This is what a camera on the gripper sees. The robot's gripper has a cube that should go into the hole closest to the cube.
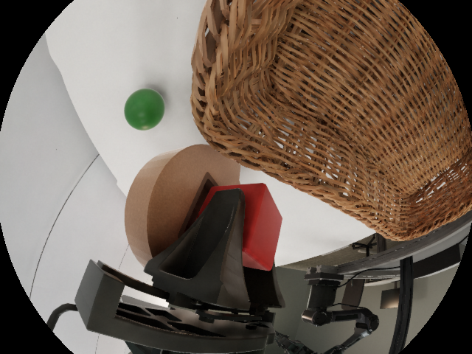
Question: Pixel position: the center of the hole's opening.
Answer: [212, 219]
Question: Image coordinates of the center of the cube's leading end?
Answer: [215, 225]
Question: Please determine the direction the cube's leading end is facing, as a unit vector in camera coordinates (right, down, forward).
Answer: [-0.84, 0.09, 0.53]
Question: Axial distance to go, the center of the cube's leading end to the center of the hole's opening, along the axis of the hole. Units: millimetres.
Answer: 4 mm
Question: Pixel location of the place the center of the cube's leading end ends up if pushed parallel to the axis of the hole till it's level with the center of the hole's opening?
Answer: [212, 225]
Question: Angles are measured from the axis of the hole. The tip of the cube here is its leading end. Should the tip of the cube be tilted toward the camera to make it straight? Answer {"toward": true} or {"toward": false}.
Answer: {"toward": true}
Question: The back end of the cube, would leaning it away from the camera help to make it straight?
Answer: Yes
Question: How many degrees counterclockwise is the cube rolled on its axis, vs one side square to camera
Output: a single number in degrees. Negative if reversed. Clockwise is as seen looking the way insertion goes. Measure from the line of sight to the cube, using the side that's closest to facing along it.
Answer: -25.4
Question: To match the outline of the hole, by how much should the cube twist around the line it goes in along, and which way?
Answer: Anticlockwise, 3.6°.
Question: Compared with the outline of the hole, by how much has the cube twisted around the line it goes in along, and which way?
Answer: Clockwise, 3.6°.
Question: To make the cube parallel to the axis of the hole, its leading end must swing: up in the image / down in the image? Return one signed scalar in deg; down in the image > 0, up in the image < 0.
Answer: -1.2
